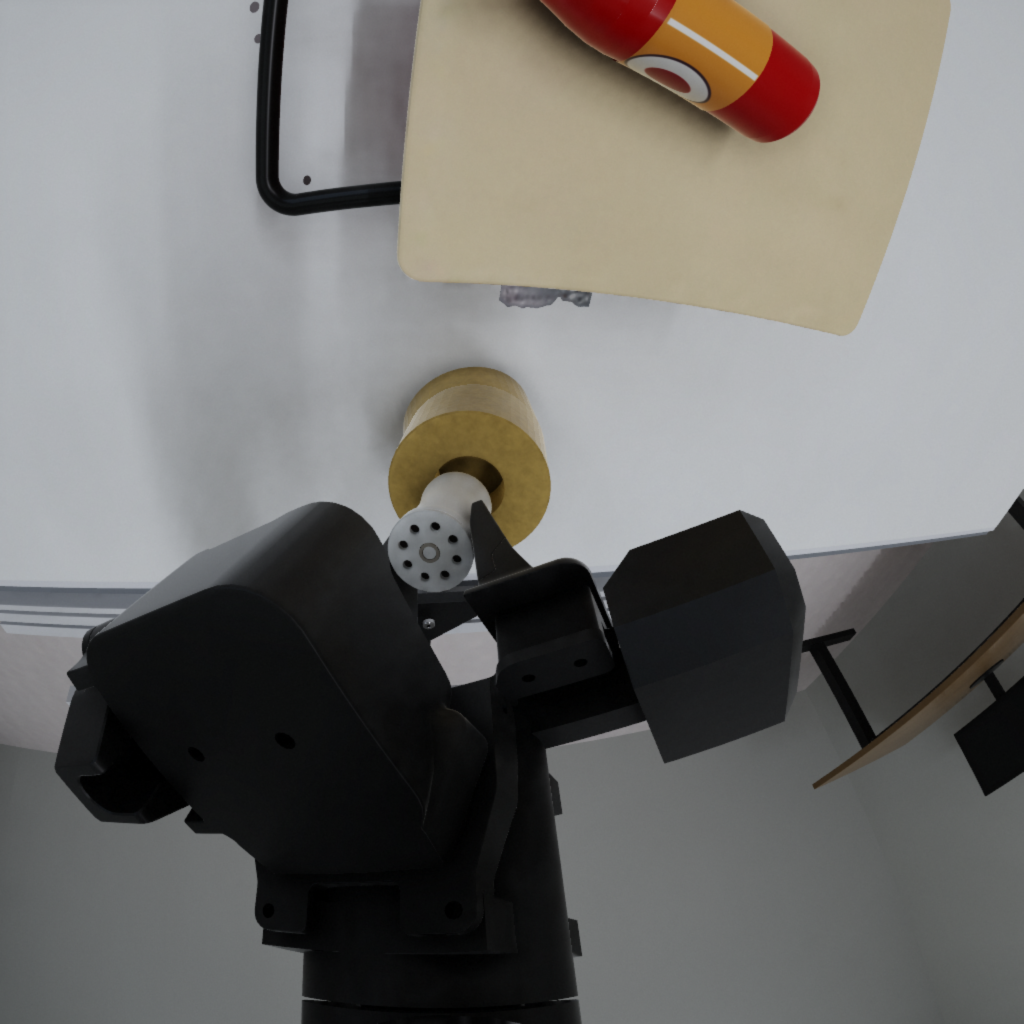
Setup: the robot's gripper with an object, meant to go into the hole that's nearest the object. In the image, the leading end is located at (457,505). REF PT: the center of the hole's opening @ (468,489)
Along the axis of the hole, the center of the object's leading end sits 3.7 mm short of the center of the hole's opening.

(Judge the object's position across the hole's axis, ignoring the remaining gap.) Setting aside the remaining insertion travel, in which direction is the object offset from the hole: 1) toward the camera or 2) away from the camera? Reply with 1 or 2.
2
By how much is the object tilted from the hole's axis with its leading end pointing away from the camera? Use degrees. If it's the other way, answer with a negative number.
11
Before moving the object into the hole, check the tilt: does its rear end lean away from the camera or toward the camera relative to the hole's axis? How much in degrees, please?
Toward, 11°
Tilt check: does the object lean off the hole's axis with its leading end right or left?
Right
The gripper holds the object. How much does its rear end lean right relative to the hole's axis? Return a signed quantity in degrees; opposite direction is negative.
-6
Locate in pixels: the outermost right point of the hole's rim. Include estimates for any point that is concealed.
(504,495)
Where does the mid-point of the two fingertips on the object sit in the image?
(440,527)
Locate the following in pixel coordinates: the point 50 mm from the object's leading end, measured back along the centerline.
(432,547)
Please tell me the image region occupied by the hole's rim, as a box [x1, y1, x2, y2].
[433, 456, 504, 520]
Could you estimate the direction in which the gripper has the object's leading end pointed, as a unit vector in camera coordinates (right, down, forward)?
[0.07, -0.30, 0.95]
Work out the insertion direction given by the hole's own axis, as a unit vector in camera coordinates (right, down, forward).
[0.00, -0.49, 0.87]
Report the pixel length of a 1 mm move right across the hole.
2.3
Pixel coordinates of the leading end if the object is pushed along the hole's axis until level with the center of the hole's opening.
(457,501)
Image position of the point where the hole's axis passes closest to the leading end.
(468,493)
